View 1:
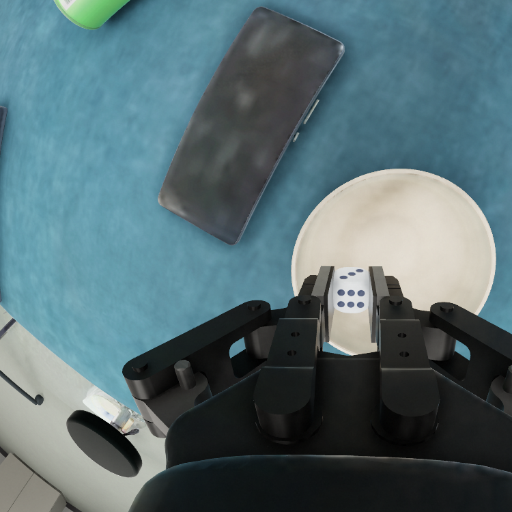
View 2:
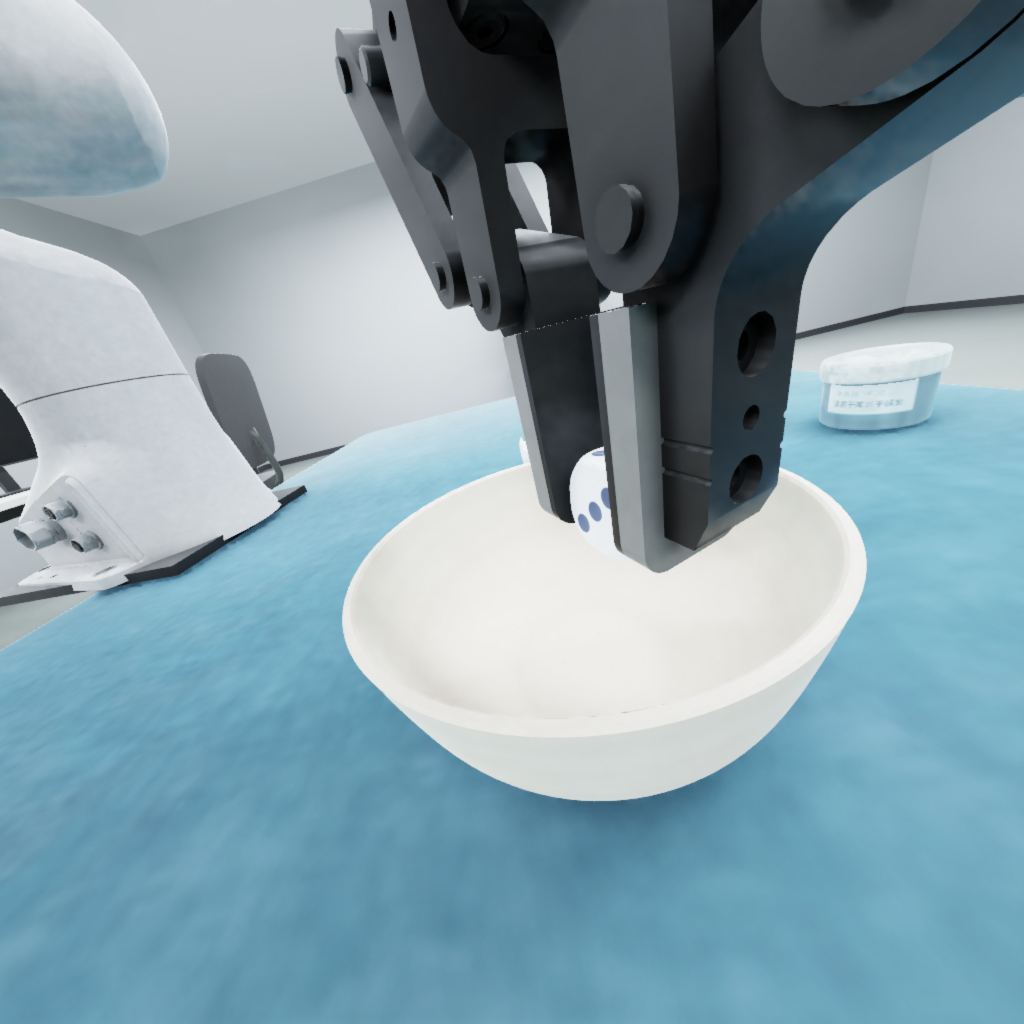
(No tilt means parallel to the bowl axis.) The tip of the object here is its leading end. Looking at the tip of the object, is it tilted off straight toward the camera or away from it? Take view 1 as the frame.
Toward
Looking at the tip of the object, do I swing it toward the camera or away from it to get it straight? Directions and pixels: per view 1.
Away
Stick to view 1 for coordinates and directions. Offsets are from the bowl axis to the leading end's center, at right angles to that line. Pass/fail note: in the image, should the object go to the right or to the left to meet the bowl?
To the right
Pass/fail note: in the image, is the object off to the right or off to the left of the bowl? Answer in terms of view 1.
Off to the left
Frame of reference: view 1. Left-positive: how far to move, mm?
-25.0 mm
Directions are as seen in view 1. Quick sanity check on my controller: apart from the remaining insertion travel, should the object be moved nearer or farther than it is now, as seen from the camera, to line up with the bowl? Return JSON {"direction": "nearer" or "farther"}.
{"direction": "farther"}
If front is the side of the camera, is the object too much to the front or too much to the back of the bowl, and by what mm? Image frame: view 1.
Too much to the front, 6.0 mm.
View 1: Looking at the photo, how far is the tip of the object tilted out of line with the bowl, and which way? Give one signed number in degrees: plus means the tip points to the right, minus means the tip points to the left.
2°
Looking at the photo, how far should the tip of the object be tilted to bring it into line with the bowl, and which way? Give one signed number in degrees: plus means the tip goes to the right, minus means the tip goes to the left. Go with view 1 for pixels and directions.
-2°
